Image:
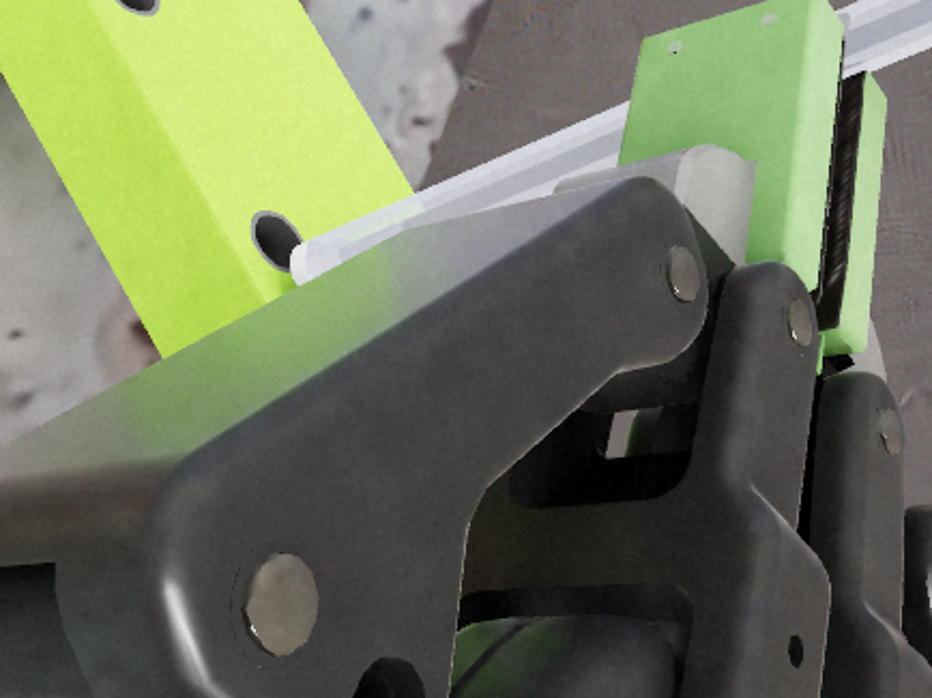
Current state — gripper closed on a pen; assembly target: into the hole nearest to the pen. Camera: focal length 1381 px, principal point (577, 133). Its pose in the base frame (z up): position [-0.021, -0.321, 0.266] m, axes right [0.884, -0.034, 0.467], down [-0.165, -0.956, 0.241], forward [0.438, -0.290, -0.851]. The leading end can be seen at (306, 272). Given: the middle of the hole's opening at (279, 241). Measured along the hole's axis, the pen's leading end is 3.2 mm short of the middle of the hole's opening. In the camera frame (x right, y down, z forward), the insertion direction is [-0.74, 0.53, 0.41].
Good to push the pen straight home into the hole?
Not yet. Swing the pen's back end 11 degrees toward the top of the picture, pivoting on its leading end. Shift the pen 5.7 mm toward the top of the picture and 3.7 mm away from the viewer. Then push it straight in.
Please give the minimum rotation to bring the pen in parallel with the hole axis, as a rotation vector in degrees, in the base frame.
[-8, 1, 7]
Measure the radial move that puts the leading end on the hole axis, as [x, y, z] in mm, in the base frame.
[0.3, 4.5, -5.0]
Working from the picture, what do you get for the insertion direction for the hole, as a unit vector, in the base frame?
[-0.56, -0.60, -0.57]
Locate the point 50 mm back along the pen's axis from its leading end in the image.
(612, 143)
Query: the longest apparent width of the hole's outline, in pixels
62 px
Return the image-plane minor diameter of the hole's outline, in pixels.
37 px
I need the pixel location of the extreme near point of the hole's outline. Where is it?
(263, 252)
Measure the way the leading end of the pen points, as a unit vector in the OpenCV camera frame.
[-0.84, 0.36, 0.42]
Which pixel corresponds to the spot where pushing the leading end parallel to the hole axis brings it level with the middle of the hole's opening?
(290, 283)
